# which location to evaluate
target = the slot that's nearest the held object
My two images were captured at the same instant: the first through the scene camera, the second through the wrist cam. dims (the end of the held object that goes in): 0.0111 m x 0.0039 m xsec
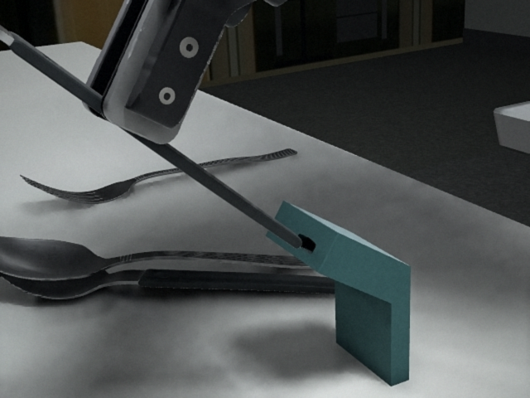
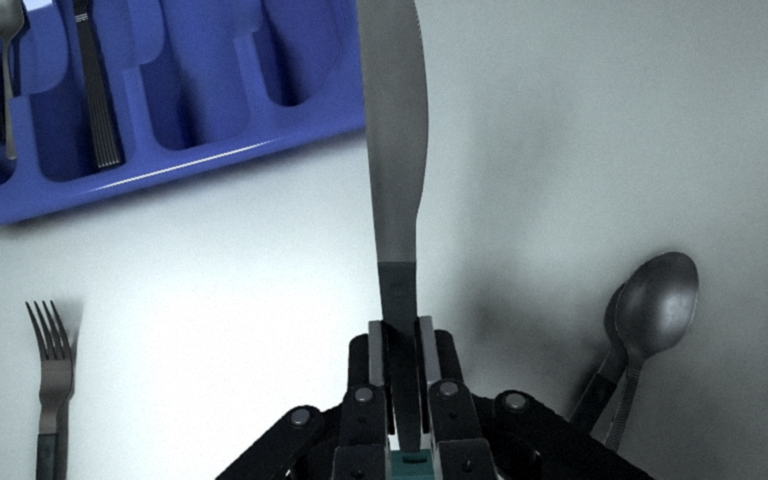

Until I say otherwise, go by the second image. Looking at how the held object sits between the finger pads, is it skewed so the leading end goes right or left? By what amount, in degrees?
0°
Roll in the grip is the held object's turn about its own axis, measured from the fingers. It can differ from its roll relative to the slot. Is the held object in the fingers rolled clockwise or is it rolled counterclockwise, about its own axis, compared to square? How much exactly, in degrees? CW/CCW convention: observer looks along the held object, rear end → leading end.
clockwise, 7°
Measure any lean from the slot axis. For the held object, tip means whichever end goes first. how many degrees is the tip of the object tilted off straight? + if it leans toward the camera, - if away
-9°
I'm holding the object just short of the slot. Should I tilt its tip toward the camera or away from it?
Toward the camera.
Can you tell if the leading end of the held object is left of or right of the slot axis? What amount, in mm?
left, 2 mm
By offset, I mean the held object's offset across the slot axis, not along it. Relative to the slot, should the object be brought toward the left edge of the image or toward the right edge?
It should be brought toward the right edge.
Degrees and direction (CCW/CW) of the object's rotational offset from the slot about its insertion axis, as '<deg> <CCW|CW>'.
5 CW
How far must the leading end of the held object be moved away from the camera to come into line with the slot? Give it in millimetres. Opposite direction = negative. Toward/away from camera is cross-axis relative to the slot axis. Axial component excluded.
0
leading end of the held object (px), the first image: (295, 240)
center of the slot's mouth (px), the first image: (305, 243)
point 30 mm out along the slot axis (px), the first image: (237, 213)
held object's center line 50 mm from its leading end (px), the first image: (187, 164)
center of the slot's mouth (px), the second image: (414, 459)
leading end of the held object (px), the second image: (410, 450)
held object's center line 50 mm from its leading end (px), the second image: (405, 381)
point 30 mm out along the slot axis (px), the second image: (411, 412)
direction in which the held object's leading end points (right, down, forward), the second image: [0.07, 0.82, 0.57]
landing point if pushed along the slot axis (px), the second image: (410, 459)
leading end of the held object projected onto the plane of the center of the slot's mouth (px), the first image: (307, 246)
